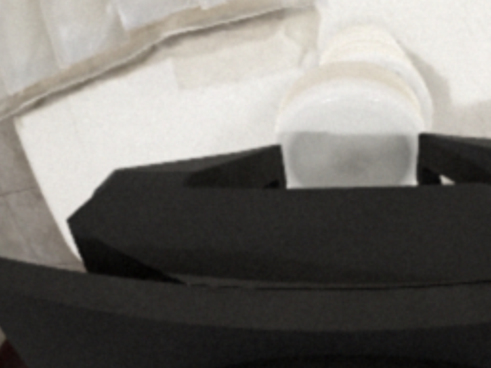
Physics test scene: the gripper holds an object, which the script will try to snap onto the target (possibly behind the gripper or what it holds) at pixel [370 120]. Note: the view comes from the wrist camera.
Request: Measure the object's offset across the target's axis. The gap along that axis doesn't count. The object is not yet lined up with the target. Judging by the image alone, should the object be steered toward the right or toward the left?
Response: Toward the right

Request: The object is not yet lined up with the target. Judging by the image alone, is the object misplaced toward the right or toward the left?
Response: Toward the left

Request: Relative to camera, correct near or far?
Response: Far

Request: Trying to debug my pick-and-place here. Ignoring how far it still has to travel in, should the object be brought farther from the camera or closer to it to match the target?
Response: Farther

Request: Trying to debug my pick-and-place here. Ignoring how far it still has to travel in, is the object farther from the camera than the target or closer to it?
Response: Closer

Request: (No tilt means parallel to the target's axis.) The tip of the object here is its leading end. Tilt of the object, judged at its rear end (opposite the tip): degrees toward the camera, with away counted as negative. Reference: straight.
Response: -15°

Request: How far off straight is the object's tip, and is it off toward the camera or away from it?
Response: 15°, toward the camera

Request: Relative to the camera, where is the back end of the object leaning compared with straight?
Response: Away from the camera
